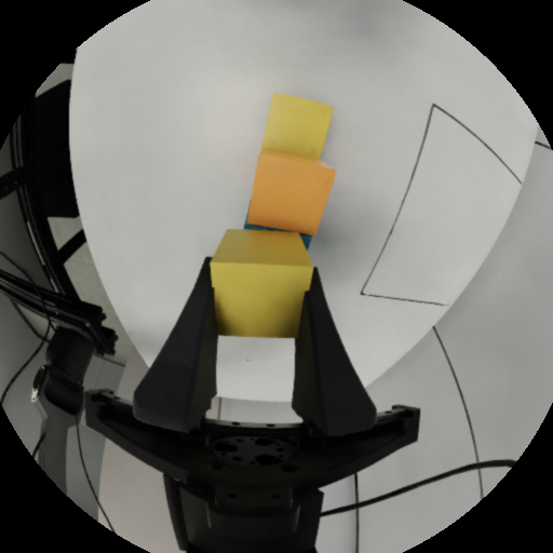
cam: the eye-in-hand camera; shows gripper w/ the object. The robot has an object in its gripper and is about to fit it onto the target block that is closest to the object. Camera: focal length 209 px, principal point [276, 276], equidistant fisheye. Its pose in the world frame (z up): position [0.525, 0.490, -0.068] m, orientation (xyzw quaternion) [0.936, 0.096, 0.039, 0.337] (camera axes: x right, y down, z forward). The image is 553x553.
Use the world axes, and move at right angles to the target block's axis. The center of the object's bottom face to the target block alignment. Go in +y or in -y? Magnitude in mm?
-y, 1 mm
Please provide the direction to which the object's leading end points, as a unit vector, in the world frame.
[-0.01, -0.15, -0.99]
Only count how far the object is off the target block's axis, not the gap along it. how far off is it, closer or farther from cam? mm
closer, 2 mm
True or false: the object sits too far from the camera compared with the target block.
False
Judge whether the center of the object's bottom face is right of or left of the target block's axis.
Left
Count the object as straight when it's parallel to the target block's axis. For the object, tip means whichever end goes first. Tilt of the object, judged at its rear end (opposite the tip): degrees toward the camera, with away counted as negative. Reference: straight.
9°
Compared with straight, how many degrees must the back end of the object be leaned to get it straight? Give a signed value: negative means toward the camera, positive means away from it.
+9°
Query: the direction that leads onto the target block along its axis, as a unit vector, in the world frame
[0.00, 0.00, -1.00]
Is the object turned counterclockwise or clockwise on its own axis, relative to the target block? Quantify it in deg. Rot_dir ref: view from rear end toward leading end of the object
Counterclockwise, 7°
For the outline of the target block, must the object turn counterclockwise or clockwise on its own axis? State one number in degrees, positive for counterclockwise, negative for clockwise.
-7
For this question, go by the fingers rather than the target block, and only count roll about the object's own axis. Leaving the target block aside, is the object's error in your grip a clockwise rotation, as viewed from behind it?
No
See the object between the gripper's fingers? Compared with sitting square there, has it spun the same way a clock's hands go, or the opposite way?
It has spun the opposite way to a clock's hands, by 2°.
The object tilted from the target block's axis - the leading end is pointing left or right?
Left
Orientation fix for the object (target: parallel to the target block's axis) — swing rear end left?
Yes
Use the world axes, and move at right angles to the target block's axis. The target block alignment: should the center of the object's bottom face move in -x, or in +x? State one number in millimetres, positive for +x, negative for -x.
+7
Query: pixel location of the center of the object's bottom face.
[261, 262]
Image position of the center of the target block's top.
[272, 258]
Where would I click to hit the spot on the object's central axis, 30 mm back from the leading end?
[260, 292]
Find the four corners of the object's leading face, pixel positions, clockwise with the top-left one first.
[226, 228], [298, 232], [290, 291], [228, 289]
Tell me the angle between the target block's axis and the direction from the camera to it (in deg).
35°
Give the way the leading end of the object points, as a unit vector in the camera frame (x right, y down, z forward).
[-0.05, -0.52, 0.85]
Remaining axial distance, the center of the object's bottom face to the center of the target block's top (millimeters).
8 mm
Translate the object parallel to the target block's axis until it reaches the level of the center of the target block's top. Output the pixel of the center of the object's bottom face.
[261, 255]
